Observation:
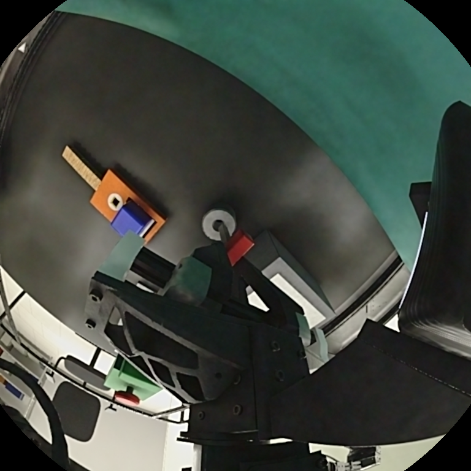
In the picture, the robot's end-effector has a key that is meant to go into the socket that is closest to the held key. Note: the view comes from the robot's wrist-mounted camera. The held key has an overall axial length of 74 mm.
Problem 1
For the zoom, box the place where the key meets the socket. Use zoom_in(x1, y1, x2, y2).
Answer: zoom_in(190, 180, 290, 280)
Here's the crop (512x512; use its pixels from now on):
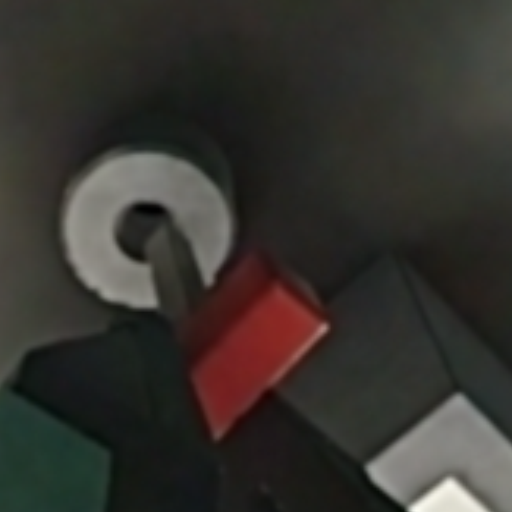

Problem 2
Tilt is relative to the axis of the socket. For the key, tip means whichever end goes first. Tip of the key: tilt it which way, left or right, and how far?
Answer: 6° to the right

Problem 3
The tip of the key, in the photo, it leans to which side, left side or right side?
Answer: left

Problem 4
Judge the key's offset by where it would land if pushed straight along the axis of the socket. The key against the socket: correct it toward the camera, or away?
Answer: away

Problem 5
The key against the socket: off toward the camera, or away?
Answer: toward the camera

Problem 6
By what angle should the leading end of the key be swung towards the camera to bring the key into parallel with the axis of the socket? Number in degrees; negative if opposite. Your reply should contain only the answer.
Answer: +3

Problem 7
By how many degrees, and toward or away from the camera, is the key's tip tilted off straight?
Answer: 3 degrees, away from the camera.

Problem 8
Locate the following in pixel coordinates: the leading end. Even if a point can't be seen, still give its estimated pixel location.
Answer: [166, 242]

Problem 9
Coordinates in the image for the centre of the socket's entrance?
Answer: [148, 231]

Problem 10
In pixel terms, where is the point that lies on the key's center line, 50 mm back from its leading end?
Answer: [192, 336]

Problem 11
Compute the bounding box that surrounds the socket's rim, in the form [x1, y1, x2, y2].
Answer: [114, 199, 181, 261]

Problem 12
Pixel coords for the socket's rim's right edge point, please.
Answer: [181, 233]

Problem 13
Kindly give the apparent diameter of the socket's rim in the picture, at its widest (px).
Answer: 67 px

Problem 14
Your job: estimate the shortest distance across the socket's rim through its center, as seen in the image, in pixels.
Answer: 61 px

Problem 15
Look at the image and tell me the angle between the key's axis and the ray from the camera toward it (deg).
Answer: 21°

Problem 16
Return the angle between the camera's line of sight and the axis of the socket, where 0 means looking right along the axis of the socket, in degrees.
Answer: 22°

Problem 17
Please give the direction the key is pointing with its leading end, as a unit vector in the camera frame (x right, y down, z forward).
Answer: [-0.15, -0.38, 0.91]

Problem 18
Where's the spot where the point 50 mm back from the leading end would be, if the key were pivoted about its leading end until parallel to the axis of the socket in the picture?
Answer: [163, 346]

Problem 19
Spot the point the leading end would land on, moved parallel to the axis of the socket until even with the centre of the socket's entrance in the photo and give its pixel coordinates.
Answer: [167, 217]
